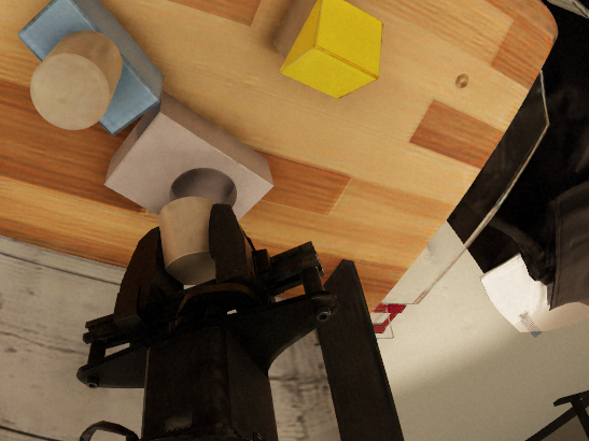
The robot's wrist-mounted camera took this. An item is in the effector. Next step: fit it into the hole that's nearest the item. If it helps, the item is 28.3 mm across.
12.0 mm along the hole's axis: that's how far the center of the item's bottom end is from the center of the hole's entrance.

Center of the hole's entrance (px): (203, 195)
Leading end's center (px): (188, 215)
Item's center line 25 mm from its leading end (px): (197, 261)
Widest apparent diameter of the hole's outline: 67 px
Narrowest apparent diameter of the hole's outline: 53 px
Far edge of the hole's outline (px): (203, 221)
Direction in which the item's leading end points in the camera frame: [-0.17, -0.70, 0.69]
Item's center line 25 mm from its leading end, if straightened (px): (188, 253)
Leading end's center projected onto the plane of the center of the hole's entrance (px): (189, 199)
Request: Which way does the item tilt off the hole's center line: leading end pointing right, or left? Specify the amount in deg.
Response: Left, 7.6 degrees
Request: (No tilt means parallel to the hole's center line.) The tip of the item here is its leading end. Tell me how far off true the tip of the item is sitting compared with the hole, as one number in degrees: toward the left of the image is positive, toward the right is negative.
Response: 7.6°
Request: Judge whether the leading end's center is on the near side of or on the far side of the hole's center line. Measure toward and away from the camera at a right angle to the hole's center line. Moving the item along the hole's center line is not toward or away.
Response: Far side
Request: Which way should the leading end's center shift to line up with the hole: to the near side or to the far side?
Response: Near side
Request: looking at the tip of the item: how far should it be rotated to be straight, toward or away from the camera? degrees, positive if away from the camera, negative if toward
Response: +13.1°
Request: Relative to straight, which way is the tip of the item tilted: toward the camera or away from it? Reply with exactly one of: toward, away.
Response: toward
